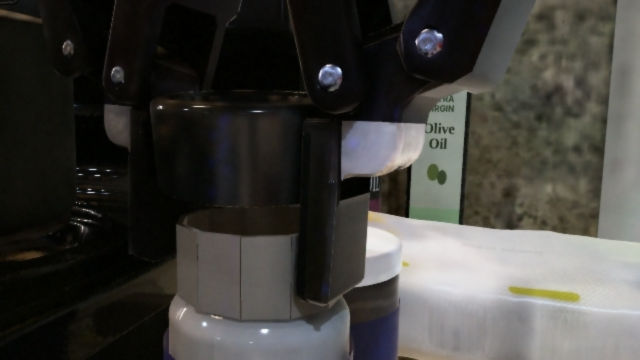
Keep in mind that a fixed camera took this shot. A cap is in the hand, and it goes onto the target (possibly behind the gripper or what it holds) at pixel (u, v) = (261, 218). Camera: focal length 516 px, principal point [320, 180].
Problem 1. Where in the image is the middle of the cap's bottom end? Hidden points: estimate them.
[255, 184]
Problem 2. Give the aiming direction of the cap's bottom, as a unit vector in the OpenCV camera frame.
[0.02, 0.97, 0.22]
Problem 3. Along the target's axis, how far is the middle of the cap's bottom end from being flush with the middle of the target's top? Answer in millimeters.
7.7 mm
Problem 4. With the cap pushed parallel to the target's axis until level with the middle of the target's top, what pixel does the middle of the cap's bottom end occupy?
[255, 216]
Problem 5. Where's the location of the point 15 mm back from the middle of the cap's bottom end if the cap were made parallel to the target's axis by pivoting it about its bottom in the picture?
[255, 122]
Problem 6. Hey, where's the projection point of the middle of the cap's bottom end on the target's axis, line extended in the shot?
[262, 186]
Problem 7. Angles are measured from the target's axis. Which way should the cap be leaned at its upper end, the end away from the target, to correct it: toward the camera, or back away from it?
Back away from it
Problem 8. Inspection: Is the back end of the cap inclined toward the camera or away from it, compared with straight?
The back end is inclined 6° toward the camera.
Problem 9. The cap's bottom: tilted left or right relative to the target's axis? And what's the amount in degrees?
3° right
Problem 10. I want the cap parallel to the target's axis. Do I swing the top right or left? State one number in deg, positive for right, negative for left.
+3
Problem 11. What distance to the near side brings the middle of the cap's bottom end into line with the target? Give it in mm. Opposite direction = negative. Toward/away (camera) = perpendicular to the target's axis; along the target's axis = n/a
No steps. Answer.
+2.8
